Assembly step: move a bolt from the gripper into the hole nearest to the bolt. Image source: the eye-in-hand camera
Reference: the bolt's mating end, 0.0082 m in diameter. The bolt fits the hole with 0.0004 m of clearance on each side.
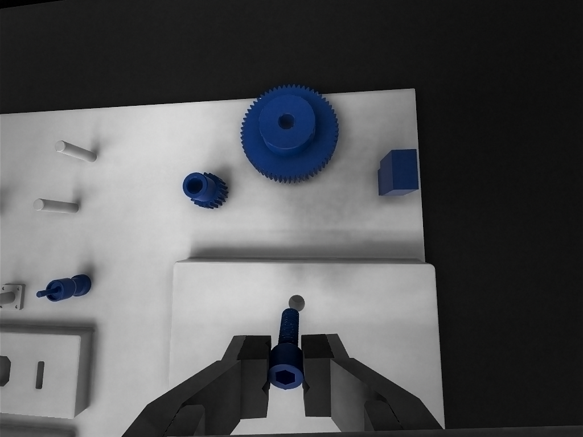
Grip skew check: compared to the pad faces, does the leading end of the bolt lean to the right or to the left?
Right

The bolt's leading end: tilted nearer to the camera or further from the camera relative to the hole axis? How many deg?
Nearer, 23°

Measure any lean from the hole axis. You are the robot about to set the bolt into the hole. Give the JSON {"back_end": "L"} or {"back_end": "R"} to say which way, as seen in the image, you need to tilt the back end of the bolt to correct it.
{"back_end": "L"}

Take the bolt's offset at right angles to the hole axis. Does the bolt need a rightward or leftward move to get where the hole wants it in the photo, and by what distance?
Rightward, 2.1 mm

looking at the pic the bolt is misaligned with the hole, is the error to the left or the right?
to the left
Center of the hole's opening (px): [296, 303]
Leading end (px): [290, 314]
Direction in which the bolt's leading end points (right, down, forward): [0.06, -0.31, 0.95]
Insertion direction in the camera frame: [0.08, 0.08, 0.99]
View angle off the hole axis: 19°
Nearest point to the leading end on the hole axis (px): [294, 315]
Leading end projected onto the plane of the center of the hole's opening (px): [293, 302]
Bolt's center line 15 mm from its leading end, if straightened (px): [287, 329]
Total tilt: 23°
